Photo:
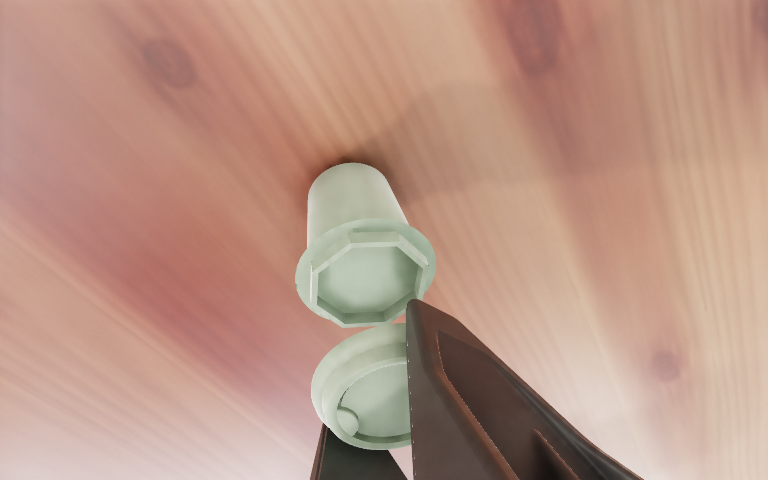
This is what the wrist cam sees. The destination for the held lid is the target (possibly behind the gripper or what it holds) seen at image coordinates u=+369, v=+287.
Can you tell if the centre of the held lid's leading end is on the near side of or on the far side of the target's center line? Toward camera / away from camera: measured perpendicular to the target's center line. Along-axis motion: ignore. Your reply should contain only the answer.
Far side

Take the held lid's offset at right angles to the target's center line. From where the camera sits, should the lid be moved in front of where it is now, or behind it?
in front

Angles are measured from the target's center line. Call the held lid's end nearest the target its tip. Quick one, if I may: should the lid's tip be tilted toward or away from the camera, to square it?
Toward
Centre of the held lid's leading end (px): (390,381)
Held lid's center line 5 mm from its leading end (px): (395,398)
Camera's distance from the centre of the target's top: 14.5 cm
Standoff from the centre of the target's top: 22.1 mm
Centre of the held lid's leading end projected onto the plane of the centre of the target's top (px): (374,310)
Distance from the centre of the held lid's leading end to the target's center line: 8.6 mm
